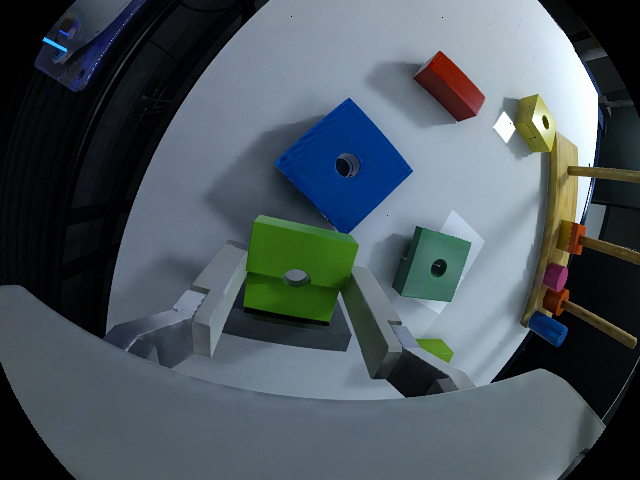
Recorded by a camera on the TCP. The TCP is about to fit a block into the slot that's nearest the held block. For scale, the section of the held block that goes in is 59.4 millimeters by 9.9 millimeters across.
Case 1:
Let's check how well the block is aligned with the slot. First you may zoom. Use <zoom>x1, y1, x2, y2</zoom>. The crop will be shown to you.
<zoom>210, 210, 370, 370</zoom>
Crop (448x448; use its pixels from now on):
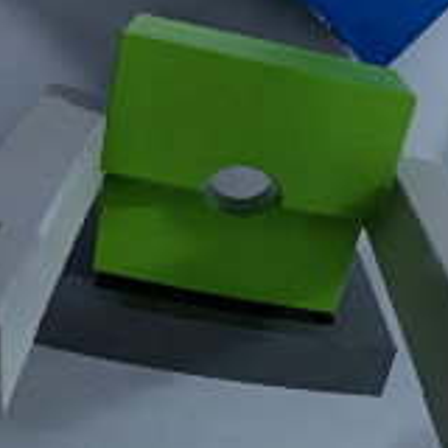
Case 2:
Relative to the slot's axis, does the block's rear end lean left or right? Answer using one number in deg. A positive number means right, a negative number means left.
1
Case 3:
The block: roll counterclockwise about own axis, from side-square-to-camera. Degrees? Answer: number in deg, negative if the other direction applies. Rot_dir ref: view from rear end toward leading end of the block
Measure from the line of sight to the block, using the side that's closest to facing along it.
5
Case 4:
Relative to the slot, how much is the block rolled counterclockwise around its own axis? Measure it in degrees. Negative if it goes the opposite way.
0
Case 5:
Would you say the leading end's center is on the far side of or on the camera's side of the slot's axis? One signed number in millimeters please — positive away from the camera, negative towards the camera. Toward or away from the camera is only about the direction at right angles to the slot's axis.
0.1
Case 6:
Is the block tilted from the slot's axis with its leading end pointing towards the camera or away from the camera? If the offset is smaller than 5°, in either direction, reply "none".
none
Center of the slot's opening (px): (214, 297)
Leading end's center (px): (215, 283)
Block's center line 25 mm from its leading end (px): (235, 193)
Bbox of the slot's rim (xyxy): [90, 265, 335, 326]
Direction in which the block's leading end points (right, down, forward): [-0.24, 0.94, 0.25]
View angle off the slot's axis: 59°
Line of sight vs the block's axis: 57°
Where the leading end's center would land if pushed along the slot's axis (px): (212, 297)
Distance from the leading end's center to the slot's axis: 0.4 mm
